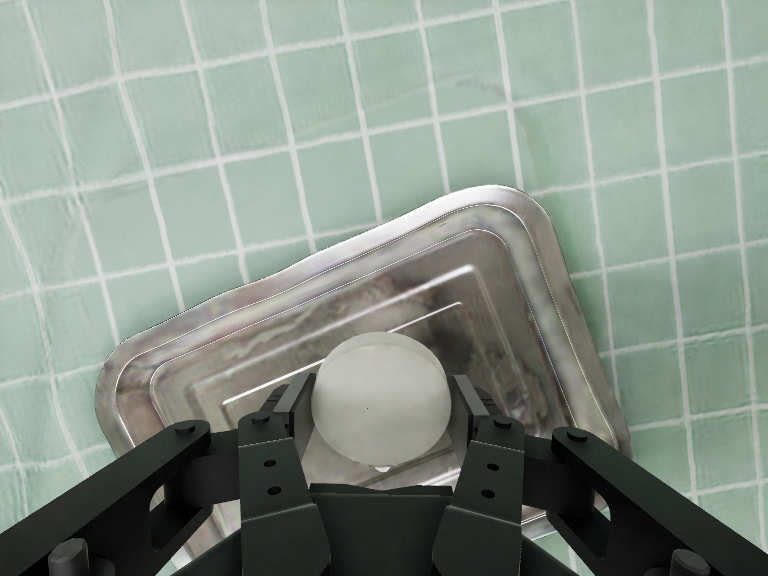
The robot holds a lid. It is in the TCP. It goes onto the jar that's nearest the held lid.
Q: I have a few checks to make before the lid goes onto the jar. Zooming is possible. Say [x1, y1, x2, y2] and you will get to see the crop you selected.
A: [200, 190, 520, 510]
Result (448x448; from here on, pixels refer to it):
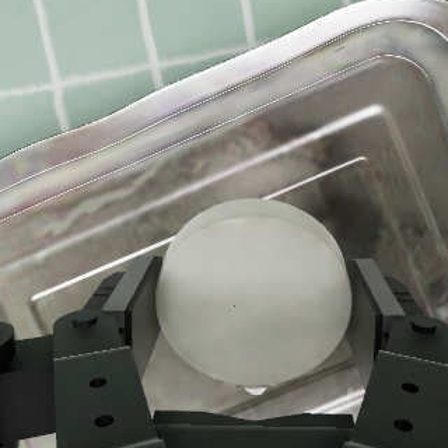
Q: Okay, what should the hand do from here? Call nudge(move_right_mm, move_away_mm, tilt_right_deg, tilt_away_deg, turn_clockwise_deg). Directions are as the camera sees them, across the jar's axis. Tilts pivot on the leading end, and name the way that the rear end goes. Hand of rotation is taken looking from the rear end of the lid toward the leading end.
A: nudge(-0.7, 18.2, 1, -11, 0)
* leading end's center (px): x=254, y=282
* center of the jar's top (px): x=252, y=321
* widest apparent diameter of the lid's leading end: 184 px
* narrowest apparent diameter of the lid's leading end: 160 px
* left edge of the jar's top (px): x=179, y=322
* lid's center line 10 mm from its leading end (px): x=253, y=303
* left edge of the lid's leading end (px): x=161, y=283
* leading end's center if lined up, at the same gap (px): x=252, y=342
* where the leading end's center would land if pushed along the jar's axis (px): x=253, y=265
